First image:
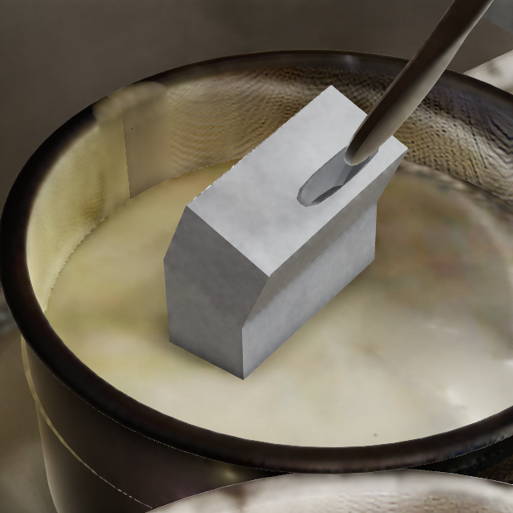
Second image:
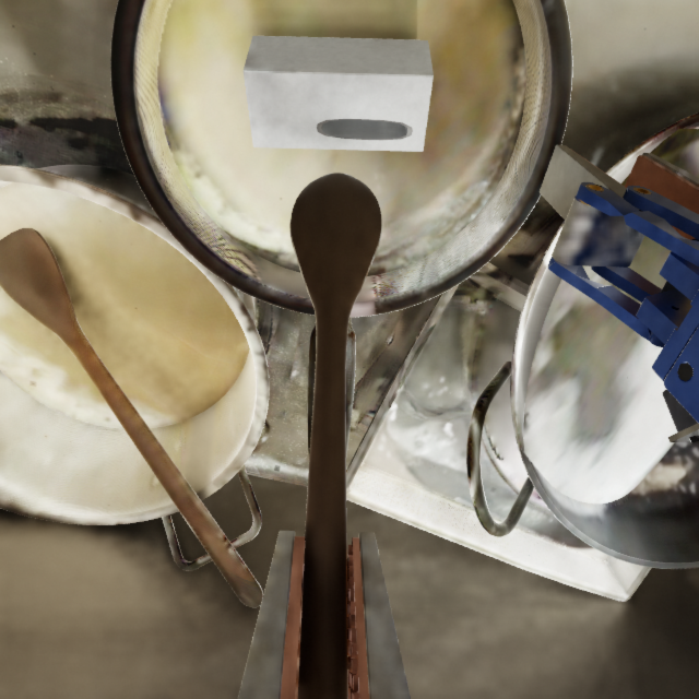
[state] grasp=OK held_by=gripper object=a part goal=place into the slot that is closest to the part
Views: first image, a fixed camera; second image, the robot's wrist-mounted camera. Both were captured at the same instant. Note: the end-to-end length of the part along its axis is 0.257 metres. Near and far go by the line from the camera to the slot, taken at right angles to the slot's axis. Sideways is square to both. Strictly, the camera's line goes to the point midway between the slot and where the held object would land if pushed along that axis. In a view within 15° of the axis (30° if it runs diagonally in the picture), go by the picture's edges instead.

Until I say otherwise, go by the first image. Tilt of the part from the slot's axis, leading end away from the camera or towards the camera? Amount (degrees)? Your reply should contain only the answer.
away, 1°

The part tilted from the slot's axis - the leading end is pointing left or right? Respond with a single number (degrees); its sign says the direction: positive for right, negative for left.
-5

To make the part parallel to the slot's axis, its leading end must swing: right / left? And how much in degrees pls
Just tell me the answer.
right, 5°

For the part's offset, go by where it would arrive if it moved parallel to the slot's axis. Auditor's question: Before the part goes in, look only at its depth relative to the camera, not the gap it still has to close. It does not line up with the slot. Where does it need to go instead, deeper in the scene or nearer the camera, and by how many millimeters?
Deeper in the scene, 13 mm
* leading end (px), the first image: (360, 154)
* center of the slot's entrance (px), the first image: (339, 170)
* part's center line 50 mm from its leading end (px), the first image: (428, 63)
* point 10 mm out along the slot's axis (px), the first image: (348, 152)
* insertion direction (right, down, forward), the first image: [-0.27, 0.53, 0.80]
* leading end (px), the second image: (338, 176)
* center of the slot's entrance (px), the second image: (364, 129)
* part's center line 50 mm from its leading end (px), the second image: (335, 261)
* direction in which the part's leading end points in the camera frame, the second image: [0.01, -0.84, 0.54]
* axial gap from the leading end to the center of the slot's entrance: 26 mm
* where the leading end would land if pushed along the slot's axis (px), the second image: (339, 142)
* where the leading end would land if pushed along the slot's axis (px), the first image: (335, 200)

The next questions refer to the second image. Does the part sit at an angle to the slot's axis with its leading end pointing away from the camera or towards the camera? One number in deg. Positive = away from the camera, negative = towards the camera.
-5
